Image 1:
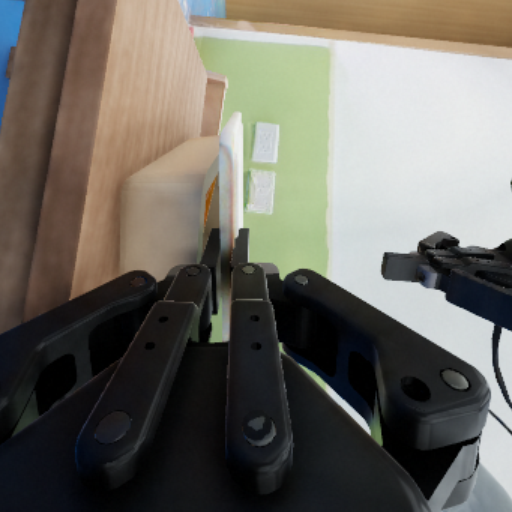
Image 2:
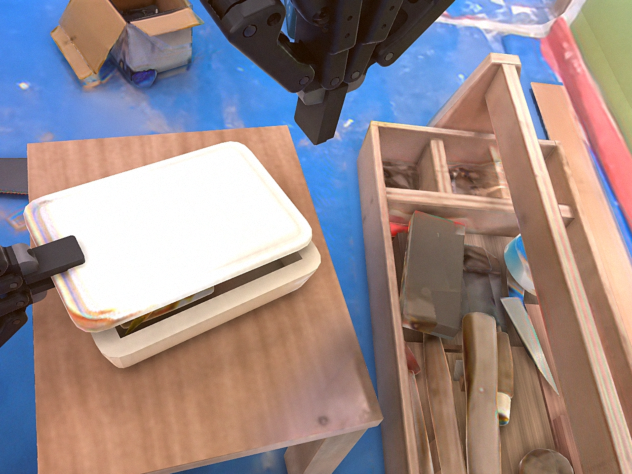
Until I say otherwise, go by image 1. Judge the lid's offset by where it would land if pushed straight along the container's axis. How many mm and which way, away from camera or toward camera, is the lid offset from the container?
11.1 mm toward the camera.
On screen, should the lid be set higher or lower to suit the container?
lower
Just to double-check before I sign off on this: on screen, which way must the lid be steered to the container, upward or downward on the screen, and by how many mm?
Downward, 14.1 mm
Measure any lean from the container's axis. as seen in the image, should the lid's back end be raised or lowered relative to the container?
it should be lowered.
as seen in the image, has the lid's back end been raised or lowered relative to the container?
it's been raised.
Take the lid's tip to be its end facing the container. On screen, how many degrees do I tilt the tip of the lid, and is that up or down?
6°, up
